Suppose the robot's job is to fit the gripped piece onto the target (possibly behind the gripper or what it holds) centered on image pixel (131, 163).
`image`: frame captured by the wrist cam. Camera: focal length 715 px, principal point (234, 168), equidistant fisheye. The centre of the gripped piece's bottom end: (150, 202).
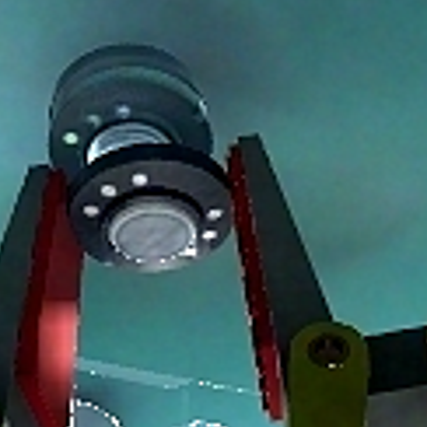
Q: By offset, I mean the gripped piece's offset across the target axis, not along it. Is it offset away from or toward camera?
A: Away
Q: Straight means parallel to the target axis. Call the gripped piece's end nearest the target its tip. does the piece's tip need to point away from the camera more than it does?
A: yes
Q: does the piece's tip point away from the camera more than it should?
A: no
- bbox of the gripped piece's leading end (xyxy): [66, 140, 234, 254]
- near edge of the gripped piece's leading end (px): (148, 140)
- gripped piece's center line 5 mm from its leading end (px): (151, 220)
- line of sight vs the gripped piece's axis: 48 degrees
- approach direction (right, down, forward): [-0.13, -0.63, 0.76]
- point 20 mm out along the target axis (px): (133, 229)
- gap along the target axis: 4.2 mm
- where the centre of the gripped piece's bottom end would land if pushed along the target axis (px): (149, 189)
